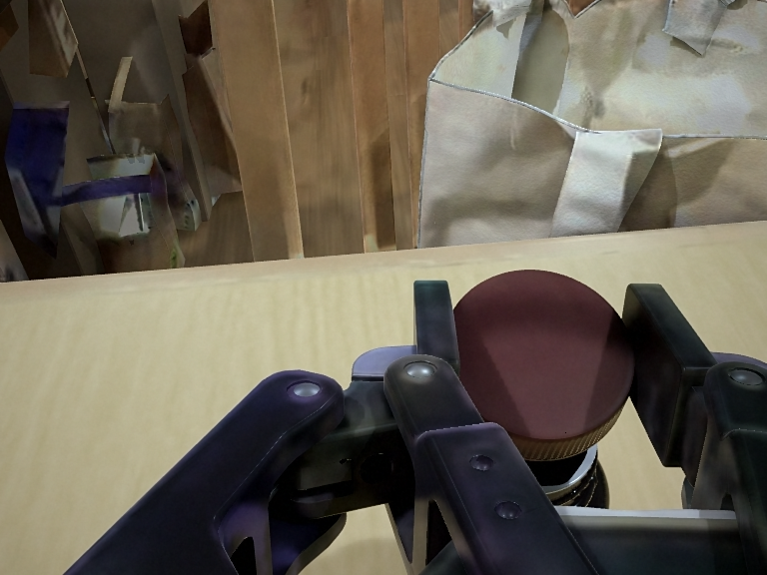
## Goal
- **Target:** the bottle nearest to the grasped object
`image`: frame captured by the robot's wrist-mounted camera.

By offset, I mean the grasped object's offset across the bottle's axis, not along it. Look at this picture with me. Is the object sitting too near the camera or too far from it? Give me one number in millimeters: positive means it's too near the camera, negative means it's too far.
+2.9 mm

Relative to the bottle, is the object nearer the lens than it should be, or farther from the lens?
Nearer

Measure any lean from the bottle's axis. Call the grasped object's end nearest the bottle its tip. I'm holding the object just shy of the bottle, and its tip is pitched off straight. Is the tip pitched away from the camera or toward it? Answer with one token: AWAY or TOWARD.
AWAY

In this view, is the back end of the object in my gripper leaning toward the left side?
No

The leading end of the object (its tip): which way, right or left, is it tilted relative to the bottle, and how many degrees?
Left, 6°
